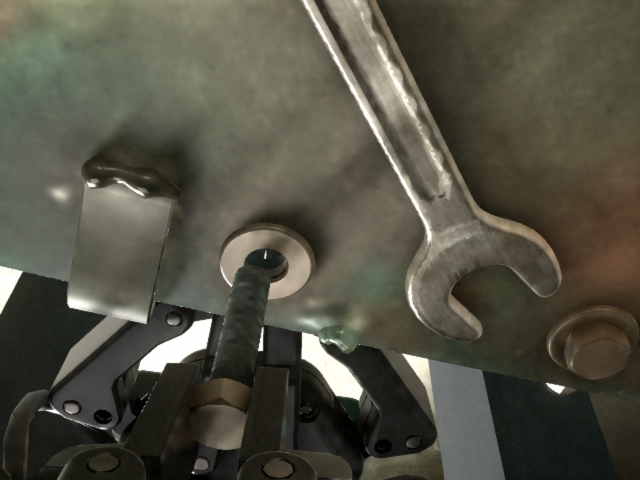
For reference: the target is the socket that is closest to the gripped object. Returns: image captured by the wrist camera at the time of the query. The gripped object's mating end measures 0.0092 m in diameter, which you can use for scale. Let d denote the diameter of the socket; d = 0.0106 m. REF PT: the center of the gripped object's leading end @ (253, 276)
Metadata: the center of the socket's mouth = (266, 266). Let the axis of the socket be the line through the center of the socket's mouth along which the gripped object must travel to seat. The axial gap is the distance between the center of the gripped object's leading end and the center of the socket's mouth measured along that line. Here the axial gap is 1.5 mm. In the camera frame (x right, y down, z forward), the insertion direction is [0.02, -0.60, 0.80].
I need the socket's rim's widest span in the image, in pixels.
45 px
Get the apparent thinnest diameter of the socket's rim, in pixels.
35 px
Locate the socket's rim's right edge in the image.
(288, 268)
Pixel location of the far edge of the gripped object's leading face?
(251, 290)
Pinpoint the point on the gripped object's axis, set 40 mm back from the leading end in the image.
(226, 402)
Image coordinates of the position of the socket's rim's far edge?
(264, 283)
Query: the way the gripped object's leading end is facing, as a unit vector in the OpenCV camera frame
[0.07, -0.61, 0.79]
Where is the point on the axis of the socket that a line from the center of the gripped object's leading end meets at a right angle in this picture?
(265, 269)
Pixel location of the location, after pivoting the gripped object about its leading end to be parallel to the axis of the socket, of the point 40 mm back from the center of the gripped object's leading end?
(236, 400)
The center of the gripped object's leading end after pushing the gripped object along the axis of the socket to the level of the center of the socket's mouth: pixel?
(253, 273)
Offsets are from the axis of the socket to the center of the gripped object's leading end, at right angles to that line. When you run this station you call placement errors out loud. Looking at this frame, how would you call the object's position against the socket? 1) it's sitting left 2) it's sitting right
1
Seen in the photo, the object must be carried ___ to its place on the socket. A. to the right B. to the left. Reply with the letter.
A
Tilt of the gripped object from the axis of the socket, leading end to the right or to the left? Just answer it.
right
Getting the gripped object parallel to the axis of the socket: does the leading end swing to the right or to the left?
left
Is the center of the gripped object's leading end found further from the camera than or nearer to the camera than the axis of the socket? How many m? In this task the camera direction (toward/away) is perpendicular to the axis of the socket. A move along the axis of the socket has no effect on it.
further, 0.0027 m
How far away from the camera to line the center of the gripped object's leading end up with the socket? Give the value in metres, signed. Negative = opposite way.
-0.0027
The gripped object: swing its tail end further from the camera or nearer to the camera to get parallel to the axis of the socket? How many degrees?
nearer, 1°
